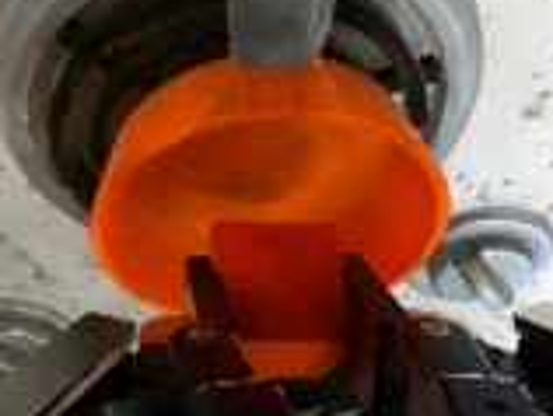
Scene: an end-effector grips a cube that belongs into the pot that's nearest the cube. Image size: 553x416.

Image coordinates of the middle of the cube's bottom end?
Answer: (263, 247)
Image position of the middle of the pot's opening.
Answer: (265, 238)
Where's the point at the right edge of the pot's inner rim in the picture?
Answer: (438, 221)
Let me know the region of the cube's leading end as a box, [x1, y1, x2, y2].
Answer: [197, 219, 339, 272]
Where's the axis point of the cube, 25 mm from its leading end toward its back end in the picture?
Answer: (274, 344)
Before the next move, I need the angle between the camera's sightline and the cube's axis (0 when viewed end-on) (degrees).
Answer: 65°
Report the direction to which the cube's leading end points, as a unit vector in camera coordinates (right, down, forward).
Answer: [-0.01, -0.87, 0.50]
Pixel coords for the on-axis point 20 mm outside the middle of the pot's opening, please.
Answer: (273, 307)
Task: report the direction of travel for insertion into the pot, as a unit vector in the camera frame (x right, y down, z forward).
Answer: [0.02, -0.77, 0.64]
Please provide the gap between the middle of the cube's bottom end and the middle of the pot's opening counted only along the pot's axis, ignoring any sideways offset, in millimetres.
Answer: 2.9 mm
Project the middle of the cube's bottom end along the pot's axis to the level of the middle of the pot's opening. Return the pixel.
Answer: (262, 238)
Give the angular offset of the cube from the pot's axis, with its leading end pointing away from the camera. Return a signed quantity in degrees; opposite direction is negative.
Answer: -10
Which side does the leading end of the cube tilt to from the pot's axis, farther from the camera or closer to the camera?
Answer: closer
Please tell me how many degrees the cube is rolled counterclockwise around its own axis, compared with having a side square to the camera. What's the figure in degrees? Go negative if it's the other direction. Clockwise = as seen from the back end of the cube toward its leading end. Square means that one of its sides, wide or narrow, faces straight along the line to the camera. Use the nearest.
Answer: -14
